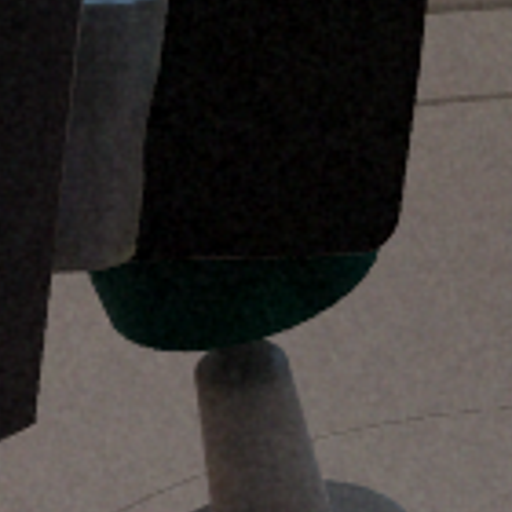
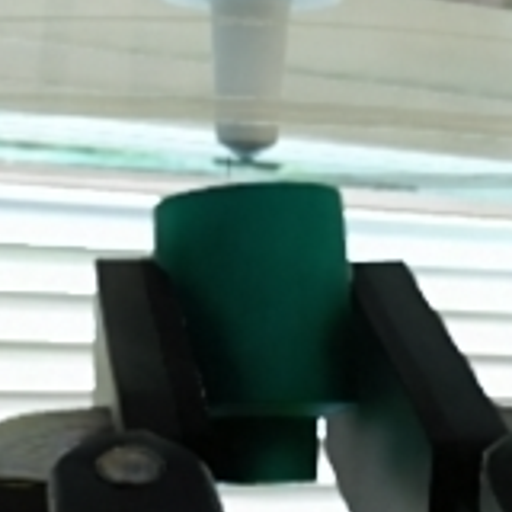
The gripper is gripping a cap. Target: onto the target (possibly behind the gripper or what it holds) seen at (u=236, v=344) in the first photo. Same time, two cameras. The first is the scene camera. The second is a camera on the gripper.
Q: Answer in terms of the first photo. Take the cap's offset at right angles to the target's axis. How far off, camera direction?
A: 1.4 mm too far from the camera.

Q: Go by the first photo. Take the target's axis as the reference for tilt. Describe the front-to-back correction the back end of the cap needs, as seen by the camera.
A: Leaning away from the camera

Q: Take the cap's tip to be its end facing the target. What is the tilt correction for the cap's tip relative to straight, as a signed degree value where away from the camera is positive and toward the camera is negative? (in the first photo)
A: -2°

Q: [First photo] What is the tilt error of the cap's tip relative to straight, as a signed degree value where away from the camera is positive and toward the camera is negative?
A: +2°

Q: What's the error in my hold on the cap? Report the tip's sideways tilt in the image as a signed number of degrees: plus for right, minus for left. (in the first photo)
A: 9°

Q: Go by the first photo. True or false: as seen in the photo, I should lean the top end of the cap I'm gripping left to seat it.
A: False

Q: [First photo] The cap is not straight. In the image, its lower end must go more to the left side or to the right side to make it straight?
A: left

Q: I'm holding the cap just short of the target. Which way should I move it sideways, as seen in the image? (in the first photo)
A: Left.

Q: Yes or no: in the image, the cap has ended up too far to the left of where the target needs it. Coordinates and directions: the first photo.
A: No
